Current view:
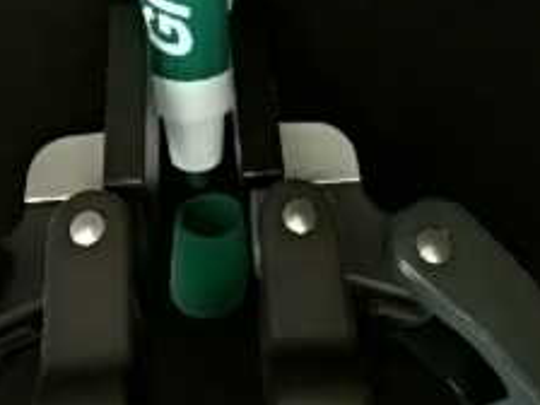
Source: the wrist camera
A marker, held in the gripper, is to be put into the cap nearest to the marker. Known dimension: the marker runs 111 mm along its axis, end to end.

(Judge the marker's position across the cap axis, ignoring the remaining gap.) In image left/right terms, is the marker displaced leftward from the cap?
Yes
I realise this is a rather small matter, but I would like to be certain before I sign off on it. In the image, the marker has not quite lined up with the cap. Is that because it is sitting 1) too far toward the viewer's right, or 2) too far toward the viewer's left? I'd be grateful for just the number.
2
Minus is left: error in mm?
-2.6 mm
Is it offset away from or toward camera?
Toward
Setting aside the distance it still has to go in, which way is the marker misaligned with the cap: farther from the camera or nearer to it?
Nearer
